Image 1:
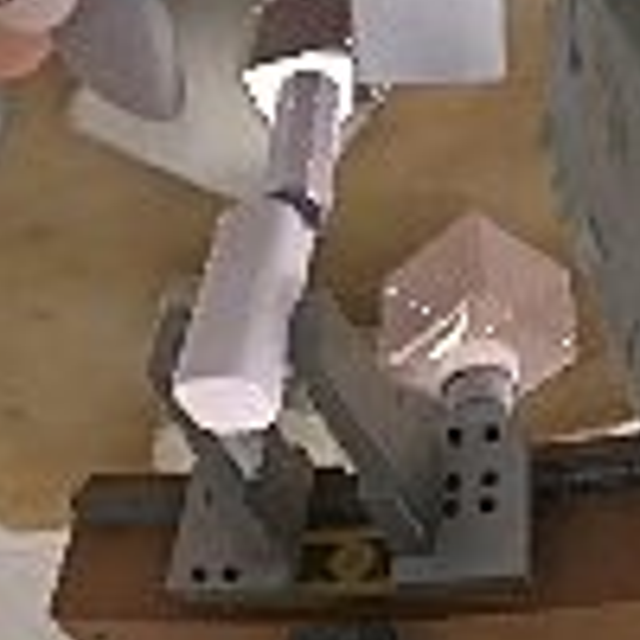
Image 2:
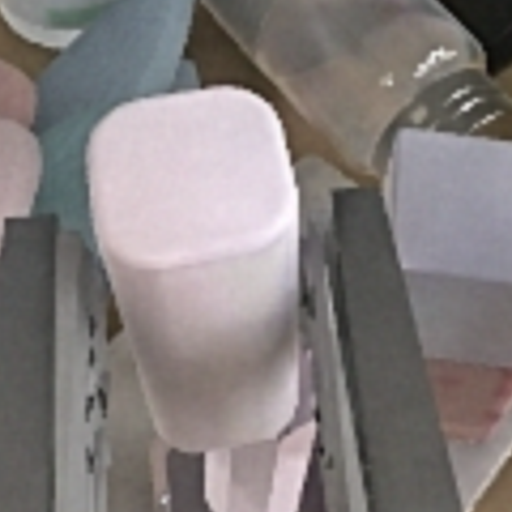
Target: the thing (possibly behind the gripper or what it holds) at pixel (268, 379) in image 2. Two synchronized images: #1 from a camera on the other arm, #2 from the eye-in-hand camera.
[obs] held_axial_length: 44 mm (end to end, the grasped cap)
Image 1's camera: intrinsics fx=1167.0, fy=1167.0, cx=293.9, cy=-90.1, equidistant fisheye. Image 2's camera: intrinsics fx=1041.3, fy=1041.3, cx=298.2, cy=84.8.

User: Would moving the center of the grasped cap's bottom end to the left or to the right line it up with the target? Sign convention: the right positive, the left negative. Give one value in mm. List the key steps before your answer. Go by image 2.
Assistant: Leading end at [221, 377], target at [268, 379]
Gap along the axis ≈ 3.0 mm
Pushed straight on, it lands at [220, 388]
Its miss has a component of 46.6 px to the left
Scale that way ≈ 8.68 px/mm
Offset = 46.6 / 8.68 = 5.4 mm
Answer: 5.4
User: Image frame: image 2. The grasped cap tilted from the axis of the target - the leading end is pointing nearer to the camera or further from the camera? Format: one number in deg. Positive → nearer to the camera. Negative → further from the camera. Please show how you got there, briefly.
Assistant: If it were straight, the grasped cap would be seen about 23° from end-on
It's seen about 22° from end-on
Its back end leans 23 - 22 = 1° nearer to the camera, so its leading end points further from the camera
Answer: -1
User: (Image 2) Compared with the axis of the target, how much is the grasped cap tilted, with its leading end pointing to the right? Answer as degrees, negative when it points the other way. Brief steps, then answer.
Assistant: Leading end at [221, 377]
30 mm back along its center line: [201, 248]
If it were straight, that would be at [225, 243]
The difference has a component of 23.1 px to the left
At about 11.15 px/mm, that's 23.1 / 11.15 = 2.1 mm
Its back end leans asin(2.1 / 30) = 4° that way, so its leading end points to the right
Answer: 4
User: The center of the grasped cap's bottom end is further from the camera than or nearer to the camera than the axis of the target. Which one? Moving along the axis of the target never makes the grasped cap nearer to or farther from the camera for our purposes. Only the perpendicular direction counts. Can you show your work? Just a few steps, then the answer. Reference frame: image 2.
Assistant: Image 2: leading end at [221, 377], target at [268, 379]
Image 1: leading end at [266, 230], target at [293, 213]
Let g be the gap along the axis, d the offset away from image 2's camera, and s the offset to the right in image 2
s ≈ -5.4 mm
In image 2 it looks -0.4 mm out along the axis: 0.39 g + 0.92 d + 0.05 s = -0.4
In image 1 it looks 4.1 mm out along the axis: 0.68 g - 0.7 d - 0.2 s = 4.1
Solving: g = 3.0 mm, d = -1.4 mm
Answer: nearer
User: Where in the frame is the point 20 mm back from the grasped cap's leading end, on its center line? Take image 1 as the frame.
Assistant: [248, 305]
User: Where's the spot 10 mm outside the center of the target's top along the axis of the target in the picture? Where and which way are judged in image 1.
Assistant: [289, 248]
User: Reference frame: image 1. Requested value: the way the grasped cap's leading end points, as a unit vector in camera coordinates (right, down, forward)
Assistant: [0.15, -0.49, 0.86]
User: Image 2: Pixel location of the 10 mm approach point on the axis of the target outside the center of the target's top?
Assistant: [272, 342]
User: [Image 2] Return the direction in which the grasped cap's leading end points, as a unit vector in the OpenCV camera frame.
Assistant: [0.00, 0.61, 0.79]
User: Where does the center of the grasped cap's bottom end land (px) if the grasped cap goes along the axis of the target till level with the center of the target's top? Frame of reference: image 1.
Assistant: [268, 220]
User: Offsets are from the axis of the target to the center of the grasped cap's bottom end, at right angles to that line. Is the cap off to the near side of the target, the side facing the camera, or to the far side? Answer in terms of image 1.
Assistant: far
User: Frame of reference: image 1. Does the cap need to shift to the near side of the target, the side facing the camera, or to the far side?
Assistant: near
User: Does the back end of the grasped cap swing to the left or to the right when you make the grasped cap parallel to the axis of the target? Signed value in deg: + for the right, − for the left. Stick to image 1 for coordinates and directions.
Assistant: 3
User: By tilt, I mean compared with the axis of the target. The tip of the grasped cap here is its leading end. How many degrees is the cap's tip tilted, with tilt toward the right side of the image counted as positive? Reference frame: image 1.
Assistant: 3°
